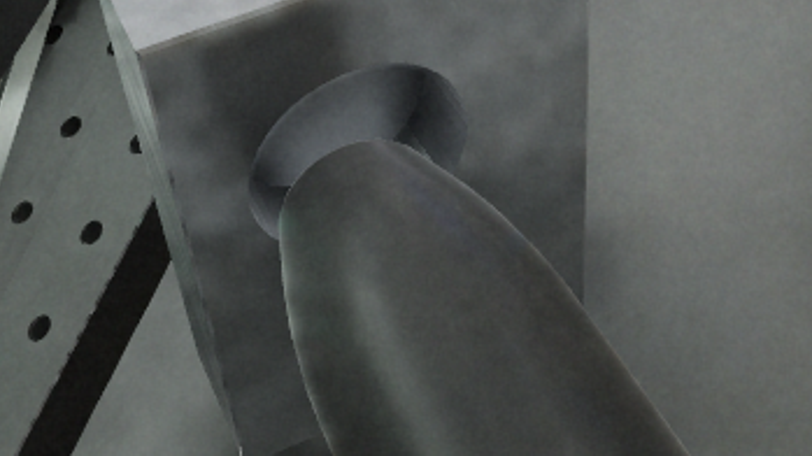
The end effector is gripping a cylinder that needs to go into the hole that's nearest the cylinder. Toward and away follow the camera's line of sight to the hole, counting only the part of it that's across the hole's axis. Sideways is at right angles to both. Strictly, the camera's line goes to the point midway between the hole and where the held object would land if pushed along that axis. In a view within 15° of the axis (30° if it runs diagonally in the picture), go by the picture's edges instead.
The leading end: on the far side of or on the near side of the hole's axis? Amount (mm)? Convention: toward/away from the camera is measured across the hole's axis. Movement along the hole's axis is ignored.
near side, 5.2 mm

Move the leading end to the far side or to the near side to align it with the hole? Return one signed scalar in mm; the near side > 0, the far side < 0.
-5.2

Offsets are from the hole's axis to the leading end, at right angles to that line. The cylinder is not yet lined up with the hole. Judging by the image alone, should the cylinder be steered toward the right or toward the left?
Toward the right

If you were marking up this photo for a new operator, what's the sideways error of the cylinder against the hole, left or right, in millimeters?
Left, 4.3 mm

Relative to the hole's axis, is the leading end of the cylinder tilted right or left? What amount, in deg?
right, 0.6°

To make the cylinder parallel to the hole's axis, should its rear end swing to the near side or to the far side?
far side

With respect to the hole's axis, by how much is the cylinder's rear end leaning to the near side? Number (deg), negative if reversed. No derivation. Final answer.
3.1

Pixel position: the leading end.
(352, 198)

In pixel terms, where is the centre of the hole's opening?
(360, 160)

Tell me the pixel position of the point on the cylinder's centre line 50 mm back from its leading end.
(493, 443)

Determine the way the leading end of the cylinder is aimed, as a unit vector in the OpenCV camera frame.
[-0.38, -0.55, 0.75]

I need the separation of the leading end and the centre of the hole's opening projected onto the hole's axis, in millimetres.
10.3 mm

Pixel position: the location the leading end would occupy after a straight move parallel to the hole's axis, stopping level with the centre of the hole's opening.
(327, 156)

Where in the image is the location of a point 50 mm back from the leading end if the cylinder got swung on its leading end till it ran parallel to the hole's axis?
(502, 451)
